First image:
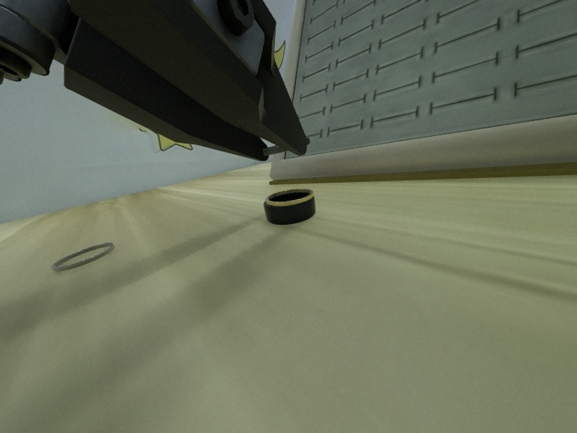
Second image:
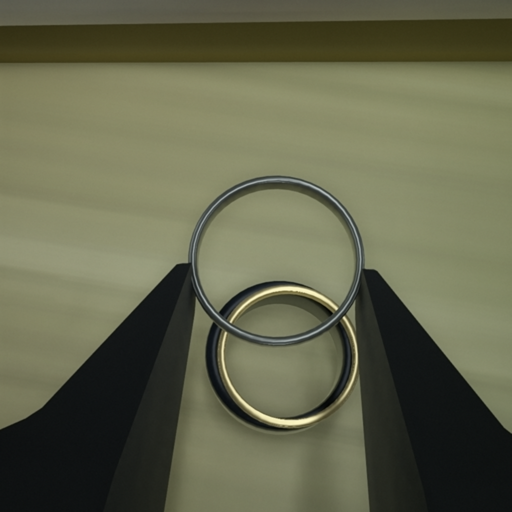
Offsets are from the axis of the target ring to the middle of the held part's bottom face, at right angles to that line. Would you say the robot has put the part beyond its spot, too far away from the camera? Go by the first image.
Yes
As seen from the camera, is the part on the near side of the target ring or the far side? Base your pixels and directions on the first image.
far
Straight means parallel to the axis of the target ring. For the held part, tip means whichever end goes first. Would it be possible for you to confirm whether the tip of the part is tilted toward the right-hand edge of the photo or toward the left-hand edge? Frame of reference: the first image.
It is tilted toward the right-hand edge.
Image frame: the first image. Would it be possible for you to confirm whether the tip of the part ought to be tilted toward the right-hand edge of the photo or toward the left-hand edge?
It ought to be tilted toward the left-hand edge.
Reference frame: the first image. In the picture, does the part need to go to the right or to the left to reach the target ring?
It needs to go to the left.
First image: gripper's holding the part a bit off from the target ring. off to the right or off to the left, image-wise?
to the right
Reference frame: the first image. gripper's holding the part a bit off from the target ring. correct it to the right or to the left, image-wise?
to the left
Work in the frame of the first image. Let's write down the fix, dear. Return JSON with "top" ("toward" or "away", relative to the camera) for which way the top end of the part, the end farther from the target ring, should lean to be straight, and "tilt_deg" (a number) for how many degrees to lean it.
{"top": "away", "tilt_deg": 4}
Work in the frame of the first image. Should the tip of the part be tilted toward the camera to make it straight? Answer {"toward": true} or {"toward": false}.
{"toward": true}
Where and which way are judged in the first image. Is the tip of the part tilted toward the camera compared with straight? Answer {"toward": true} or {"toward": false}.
{"toward": false}
